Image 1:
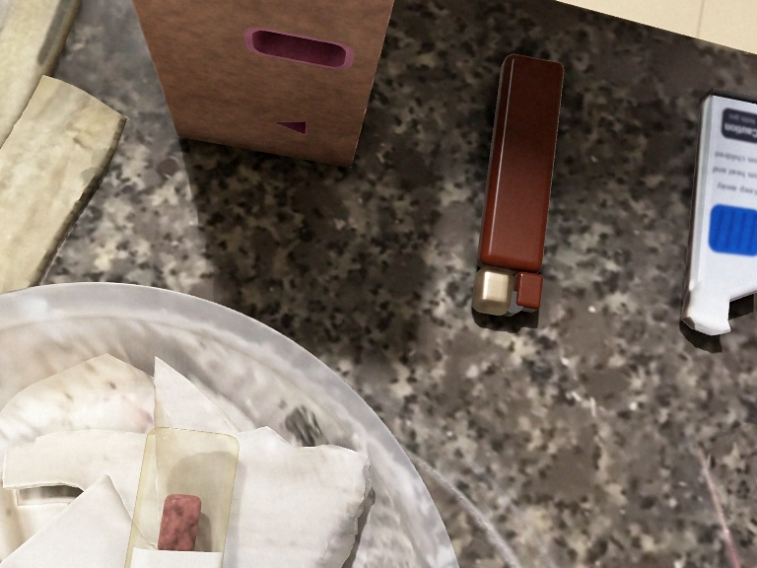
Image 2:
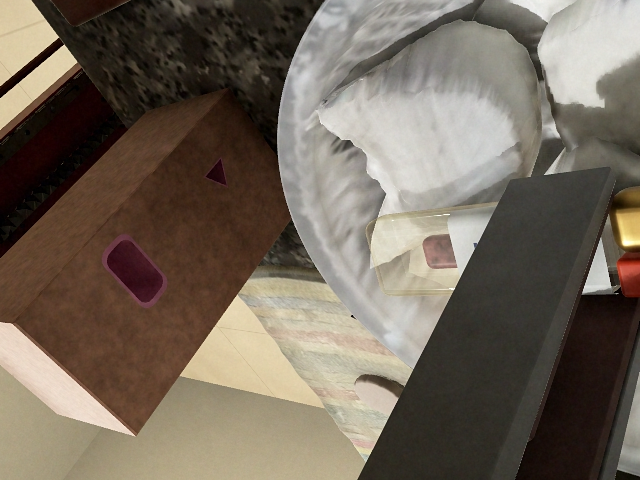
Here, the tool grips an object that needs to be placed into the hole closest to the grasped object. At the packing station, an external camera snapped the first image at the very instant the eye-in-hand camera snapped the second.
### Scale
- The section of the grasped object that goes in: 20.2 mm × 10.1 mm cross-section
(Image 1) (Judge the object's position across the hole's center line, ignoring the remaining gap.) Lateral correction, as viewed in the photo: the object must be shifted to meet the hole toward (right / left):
Right
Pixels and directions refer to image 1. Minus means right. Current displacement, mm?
7 mm
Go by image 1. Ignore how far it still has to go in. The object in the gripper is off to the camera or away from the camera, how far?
Away from the camera, 13 mm.
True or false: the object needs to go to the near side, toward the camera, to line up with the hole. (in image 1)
True
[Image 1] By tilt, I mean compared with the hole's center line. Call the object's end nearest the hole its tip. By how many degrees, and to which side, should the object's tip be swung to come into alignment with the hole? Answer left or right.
2 degrees, right
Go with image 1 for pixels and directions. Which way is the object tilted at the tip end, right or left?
Left
